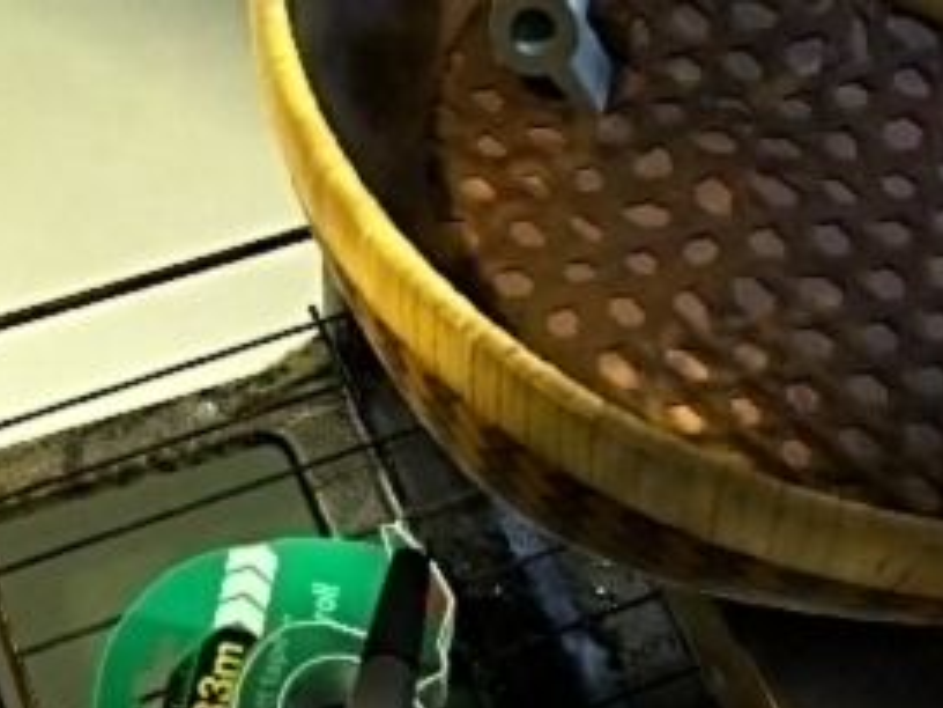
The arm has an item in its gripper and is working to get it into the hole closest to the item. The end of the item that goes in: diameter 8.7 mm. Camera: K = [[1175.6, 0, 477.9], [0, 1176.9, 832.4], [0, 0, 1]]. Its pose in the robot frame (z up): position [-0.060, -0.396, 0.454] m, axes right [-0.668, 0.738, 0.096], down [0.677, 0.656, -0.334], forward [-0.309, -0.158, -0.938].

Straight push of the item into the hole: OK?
No. Tilt the item's rear end 10.3 deg away from the camera, pivoting on its leading end. Then push it straight in.

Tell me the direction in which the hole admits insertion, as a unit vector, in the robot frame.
[-0.85, -0.53, 0.00]

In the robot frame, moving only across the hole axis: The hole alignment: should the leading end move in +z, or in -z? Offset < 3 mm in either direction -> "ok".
ok

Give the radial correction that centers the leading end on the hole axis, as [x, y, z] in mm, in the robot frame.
[0.2, -0.4, 0.4]

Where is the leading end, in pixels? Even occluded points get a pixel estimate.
(411, 559)

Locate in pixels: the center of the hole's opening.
(533, 32)

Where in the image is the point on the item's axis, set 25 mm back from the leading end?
(388, 673)

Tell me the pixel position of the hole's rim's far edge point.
(528, 54)

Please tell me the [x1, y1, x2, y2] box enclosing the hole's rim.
[510, 8, 557, 55]

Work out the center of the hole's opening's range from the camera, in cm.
30.1 cm

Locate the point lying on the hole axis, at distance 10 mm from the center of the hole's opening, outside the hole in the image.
(525, 65)

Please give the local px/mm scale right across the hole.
4.8

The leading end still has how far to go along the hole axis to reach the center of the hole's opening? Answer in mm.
132.2 mm

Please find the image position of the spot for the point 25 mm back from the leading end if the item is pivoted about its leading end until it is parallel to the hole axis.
(381, 687)

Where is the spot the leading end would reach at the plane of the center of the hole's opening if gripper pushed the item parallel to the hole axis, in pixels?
(535, 34)

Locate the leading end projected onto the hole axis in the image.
(409, 558)
